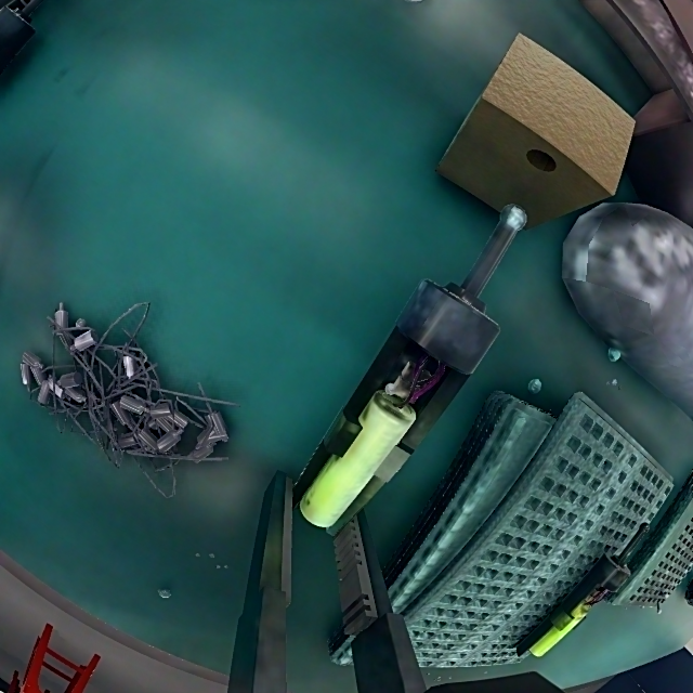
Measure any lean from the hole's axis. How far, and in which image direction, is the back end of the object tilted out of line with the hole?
3° to the left

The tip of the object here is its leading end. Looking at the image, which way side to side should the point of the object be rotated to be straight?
Left

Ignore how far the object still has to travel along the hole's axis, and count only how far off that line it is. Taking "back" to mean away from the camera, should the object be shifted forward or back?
forward

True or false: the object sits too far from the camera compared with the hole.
True

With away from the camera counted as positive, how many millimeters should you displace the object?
-5 mm

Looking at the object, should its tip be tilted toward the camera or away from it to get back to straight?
away

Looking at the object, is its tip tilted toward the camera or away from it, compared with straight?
toward
